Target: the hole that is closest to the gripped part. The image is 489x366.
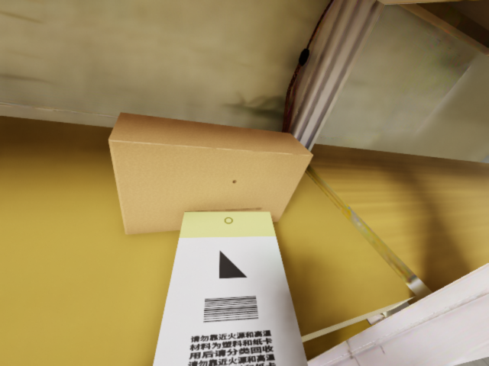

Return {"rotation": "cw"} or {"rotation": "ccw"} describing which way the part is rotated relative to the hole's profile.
{"rotation": "ccw"}

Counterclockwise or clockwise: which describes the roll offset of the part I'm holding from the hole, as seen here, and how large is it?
Counterclockwise, 9°.

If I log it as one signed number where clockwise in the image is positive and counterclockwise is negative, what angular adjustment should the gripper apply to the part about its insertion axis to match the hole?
9°

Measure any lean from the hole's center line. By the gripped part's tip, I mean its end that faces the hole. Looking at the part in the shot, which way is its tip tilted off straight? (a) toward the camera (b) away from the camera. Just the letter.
b

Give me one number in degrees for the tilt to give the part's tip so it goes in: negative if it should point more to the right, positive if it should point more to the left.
+12°

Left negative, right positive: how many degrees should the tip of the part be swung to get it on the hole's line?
-12°

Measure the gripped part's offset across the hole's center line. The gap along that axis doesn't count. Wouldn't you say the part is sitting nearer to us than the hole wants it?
Yes
